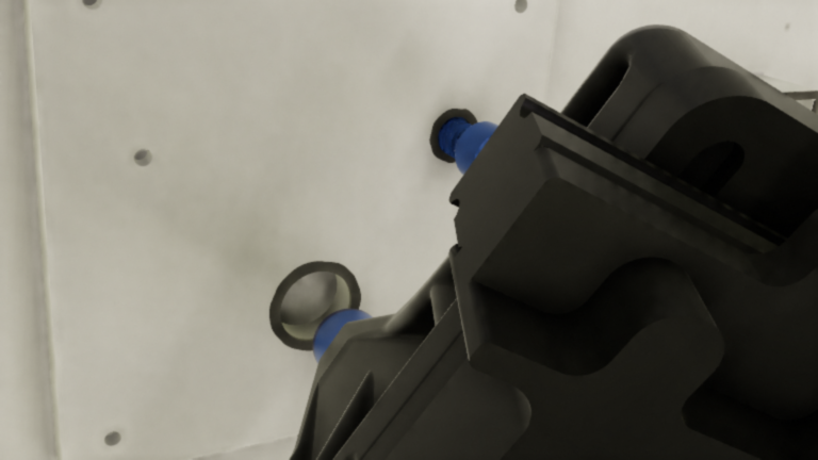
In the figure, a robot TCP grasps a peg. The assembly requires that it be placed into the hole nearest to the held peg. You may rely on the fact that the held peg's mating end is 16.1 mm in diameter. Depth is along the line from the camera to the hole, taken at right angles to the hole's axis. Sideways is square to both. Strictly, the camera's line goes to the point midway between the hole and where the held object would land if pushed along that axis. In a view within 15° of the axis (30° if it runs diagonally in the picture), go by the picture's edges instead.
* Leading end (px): (347, 343)
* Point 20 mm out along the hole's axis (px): (354, 348)
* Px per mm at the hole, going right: 4.5
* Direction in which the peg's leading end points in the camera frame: [-0.30, -0.14, 0.94]
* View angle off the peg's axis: 21°
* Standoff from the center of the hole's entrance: 6 mm
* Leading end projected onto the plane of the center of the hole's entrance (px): (337, 331)
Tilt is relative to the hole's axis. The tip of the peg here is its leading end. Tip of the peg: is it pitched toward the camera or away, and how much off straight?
Away, 18°
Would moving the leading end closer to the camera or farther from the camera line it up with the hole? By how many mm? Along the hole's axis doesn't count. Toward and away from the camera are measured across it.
Closer, 9 mm
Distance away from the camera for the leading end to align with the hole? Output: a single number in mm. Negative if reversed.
-9
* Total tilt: 18°
